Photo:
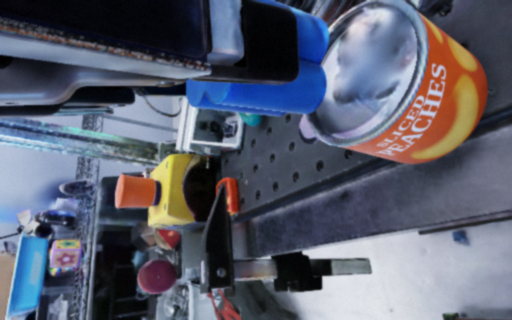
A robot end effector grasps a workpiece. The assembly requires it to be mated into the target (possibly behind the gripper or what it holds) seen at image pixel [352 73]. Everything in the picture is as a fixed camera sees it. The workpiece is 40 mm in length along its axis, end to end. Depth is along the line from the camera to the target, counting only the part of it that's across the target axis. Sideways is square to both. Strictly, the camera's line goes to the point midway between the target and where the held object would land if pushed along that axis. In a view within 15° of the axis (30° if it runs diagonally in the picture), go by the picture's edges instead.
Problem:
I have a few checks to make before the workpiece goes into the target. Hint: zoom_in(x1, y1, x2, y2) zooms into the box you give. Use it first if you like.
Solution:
zoom_in(220, 0, 500, 280)
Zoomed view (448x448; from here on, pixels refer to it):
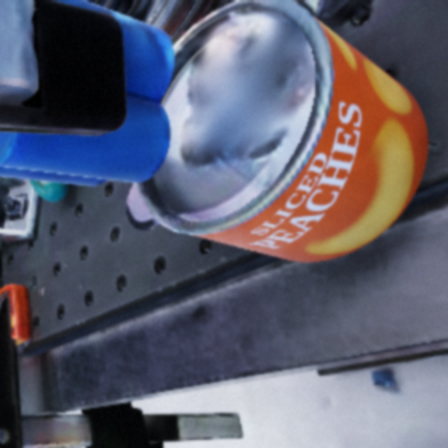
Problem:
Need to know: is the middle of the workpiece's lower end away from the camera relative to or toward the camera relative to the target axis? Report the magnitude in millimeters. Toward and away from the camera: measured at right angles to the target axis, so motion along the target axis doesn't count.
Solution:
away, 5 mm
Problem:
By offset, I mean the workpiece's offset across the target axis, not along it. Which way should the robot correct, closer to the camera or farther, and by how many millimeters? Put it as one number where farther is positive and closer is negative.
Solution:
-5 mm
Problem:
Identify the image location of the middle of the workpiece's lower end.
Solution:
(119, 112)
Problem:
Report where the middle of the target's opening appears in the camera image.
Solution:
(211, 118)
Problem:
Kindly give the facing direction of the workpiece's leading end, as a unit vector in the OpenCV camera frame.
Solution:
[0.82, 0.00, 0.57]
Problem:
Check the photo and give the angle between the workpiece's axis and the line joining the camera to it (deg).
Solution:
50°
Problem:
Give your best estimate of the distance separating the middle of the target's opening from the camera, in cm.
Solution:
14.8 cm
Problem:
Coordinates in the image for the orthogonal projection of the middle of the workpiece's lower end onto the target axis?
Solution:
(143, 86)
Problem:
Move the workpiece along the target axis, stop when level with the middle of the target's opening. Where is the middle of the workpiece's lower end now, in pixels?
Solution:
(186, 140)
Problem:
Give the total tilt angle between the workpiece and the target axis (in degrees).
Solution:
8°
